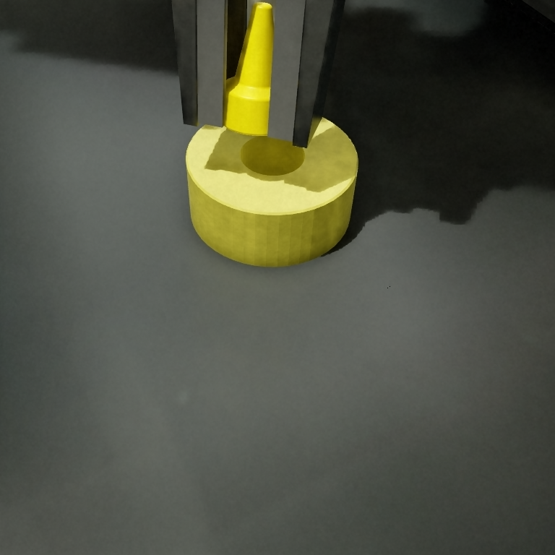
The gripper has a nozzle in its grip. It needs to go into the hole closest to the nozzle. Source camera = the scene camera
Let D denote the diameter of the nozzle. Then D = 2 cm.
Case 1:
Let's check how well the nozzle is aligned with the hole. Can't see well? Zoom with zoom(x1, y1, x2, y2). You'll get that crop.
zoom(130, 20, 420, 310)
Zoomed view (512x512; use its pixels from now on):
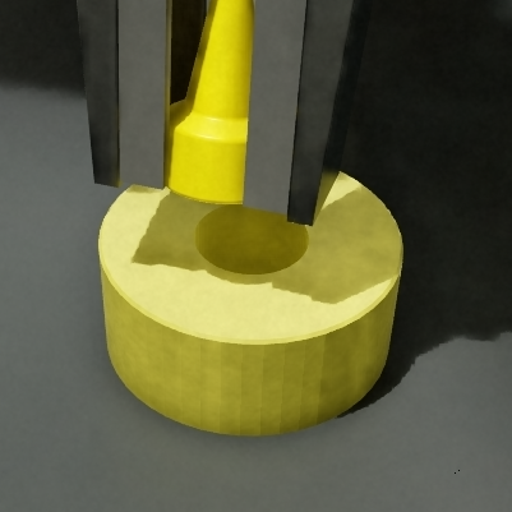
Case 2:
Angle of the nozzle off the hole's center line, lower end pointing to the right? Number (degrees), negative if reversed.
-3.4
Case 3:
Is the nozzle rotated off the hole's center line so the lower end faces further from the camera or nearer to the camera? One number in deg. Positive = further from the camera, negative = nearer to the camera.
-13.8
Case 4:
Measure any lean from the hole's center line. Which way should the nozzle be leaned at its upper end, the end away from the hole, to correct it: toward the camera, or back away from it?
Toward the camera
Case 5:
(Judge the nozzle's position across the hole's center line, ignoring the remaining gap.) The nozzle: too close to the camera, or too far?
Too close
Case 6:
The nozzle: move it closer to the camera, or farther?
Farther
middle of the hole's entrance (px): (251, 237)
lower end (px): (218, 182)
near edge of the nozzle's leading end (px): (218, 205)
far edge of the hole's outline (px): (251, 202)
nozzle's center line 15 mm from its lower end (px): (225, 94)
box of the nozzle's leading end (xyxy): [159, 160, 277, 206]
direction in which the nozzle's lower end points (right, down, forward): [-0.09, 0.82, 0.57]
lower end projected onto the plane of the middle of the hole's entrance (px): (217, 259)
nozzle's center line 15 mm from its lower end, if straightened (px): (219, 103)
